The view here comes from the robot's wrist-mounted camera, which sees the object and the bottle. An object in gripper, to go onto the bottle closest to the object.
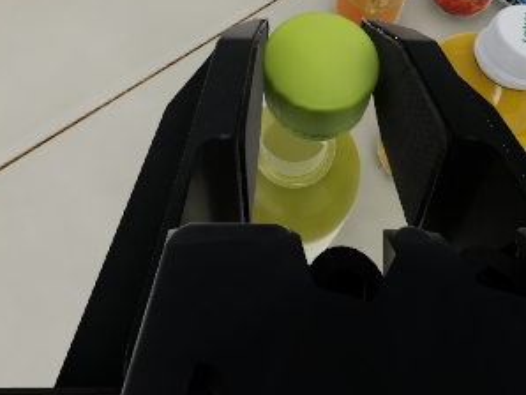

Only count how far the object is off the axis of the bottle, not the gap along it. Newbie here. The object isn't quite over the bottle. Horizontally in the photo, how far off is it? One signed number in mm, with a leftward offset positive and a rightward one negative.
-5.7 mm
